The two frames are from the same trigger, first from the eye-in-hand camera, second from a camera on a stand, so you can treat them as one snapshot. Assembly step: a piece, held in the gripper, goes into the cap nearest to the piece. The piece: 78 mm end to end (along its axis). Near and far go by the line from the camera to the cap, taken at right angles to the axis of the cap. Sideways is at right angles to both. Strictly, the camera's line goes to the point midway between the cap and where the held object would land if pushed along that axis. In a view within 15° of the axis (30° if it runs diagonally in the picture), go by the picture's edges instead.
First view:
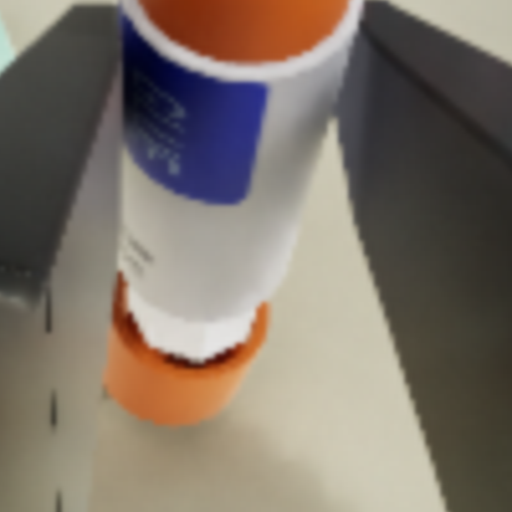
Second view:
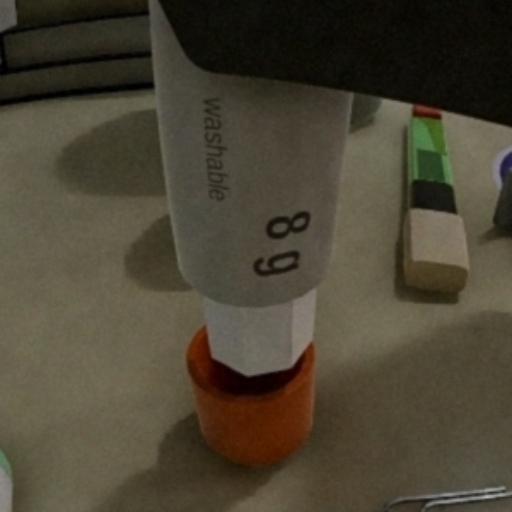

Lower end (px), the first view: [193, 300]
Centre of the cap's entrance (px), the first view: [190, 306]
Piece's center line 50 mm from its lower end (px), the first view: [227, 79]
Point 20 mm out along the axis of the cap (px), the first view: [218, 234]
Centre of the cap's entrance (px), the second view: [250, 352]
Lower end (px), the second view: [258, 331]
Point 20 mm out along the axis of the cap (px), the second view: [243, 251]
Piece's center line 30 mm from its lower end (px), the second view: [254, 162]
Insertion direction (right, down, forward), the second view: [-0.10, 0.74, 0.66]
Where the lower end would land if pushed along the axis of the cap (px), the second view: [260, 356]
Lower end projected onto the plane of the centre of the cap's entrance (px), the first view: [186, 318]

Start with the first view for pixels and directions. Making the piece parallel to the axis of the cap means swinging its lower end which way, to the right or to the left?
Left

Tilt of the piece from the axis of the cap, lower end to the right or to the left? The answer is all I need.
Right

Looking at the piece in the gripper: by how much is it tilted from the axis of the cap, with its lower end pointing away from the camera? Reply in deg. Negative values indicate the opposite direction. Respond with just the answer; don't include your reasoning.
+4

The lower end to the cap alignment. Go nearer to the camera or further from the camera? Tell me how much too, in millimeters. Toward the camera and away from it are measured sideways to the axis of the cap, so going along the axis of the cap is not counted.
Further, 2 mm

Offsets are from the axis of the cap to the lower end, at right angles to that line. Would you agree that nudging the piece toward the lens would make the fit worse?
Yes
